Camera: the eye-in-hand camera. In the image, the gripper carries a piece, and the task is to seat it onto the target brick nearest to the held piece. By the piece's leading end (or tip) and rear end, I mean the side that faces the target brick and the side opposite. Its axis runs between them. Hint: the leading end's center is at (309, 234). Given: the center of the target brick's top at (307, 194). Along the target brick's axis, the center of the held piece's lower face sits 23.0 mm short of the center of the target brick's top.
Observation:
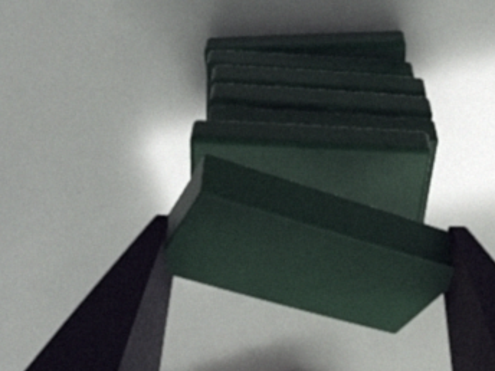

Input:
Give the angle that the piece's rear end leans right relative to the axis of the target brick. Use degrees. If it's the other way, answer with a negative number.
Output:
-0.6

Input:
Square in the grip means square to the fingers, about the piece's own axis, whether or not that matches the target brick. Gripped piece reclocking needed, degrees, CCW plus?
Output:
+23.9°

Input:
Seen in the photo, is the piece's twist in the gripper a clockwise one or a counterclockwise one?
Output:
It's a clockwise twist.

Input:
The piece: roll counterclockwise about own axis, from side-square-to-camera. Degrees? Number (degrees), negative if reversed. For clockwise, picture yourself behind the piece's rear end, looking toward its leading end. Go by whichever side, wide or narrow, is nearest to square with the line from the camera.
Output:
-26.0

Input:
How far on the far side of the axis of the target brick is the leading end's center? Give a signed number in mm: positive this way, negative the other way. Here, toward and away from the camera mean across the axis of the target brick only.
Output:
-9.2

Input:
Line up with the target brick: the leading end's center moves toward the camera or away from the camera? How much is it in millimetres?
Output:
away, 9.2 mm

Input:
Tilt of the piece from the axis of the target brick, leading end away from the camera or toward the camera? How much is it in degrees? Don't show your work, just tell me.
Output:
toward, 16.0 deg

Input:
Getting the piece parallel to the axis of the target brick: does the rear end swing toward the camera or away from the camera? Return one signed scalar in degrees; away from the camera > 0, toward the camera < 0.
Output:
-16.0

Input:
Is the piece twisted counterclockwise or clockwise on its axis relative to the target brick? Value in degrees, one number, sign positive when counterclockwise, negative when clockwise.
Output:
-23.1

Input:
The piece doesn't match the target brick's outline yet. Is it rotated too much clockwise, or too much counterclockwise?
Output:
It's rotated too much clockwise.

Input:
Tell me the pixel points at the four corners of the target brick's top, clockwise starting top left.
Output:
(187, 136), (433, 150), (417, 247), (189, 236)

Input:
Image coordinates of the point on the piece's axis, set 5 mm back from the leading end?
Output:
(309, 261)

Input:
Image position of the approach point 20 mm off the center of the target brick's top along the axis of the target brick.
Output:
(307, 267)

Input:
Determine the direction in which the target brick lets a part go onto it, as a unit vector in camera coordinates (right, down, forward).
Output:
[-0.05, -0.57, 0.82]

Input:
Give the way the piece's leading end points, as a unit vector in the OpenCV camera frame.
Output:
[-0.03, -0.78, 0.63]

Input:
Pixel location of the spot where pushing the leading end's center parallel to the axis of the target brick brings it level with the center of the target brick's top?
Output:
(309, 151)

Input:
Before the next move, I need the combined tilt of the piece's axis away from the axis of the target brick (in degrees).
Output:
16.0 deg

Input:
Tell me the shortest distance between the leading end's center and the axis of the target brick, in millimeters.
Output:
9.2 mm
